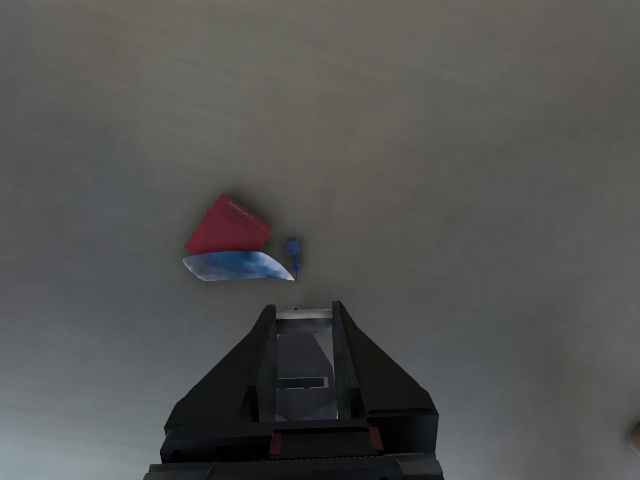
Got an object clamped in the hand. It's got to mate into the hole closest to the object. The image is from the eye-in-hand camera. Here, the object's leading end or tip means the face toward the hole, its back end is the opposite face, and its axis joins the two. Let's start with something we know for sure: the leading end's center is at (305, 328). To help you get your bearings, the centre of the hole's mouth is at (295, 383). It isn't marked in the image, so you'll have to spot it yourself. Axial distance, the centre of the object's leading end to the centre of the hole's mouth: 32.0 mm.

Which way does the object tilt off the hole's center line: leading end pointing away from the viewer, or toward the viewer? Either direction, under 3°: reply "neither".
away
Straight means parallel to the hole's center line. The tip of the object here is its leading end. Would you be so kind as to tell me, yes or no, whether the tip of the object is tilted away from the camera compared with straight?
Yes
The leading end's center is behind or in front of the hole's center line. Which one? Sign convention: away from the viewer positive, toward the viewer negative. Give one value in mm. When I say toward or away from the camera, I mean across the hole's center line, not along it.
+5
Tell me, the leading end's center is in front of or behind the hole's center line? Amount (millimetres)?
5 mm behind
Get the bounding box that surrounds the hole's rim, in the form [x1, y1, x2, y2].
[266, 377, 324, 389]
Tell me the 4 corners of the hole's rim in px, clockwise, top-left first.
(267, 379), (323, 377), (324, 386), (266, 389)
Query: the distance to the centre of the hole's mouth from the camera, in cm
20.6 cm
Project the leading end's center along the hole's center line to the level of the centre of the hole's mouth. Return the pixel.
(306, 376)
